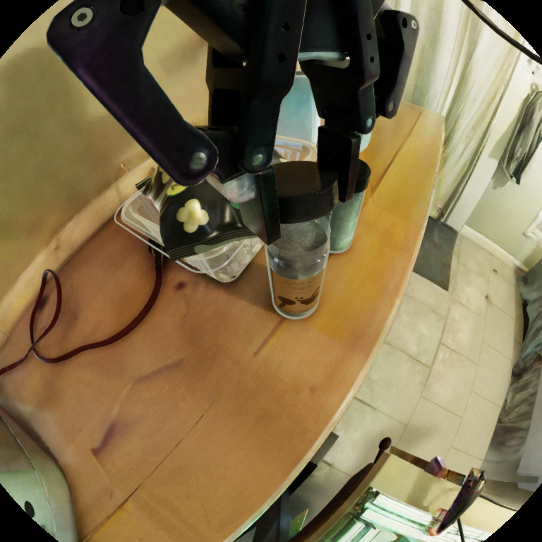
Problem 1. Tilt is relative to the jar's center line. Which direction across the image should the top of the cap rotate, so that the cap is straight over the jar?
Right

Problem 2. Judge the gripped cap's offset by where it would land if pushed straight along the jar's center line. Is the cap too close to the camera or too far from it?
Too close

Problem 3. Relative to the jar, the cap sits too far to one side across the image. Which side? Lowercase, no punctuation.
left

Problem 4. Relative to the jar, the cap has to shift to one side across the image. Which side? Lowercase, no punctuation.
right

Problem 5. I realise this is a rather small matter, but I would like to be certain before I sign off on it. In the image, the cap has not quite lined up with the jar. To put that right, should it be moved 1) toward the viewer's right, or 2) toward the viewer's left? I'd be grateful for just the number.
1

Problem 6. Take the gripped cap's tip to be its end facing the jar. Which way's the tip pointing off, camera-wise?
Toward the camera.
